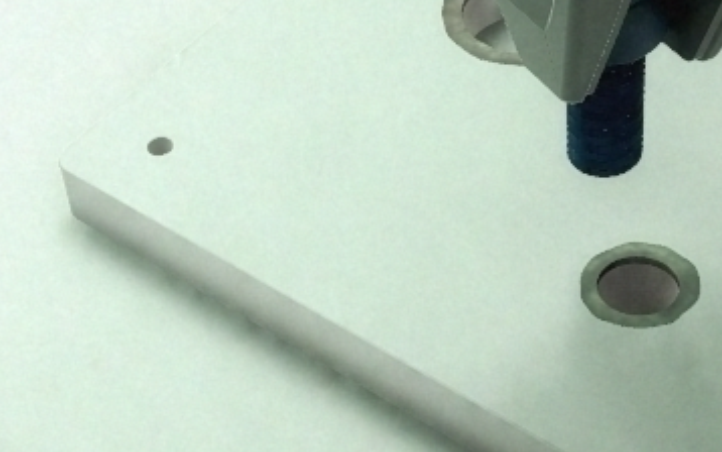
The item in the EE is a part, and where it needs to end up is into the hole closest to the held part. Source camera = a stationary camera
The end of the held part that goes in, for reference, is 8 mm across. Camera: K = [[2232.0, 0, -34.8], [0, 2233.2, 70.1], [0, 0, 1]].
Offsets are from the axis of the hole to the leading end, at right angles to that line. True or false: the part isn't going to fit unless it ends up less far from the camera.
True

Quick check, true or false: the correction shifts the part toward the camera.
True

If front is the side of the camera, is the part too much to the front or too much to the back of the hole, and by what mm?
Too much to the back, 6.9 mm.

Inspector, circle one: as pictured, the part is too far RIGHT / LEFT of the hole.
Left

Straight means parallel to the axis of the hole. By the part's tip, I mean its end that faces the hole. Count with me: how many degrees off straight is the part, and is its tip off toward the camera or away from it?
4 degrees, away from the camera.

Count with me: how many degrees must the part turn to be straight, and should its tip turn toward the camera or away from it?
4 degrees, toward the camera.
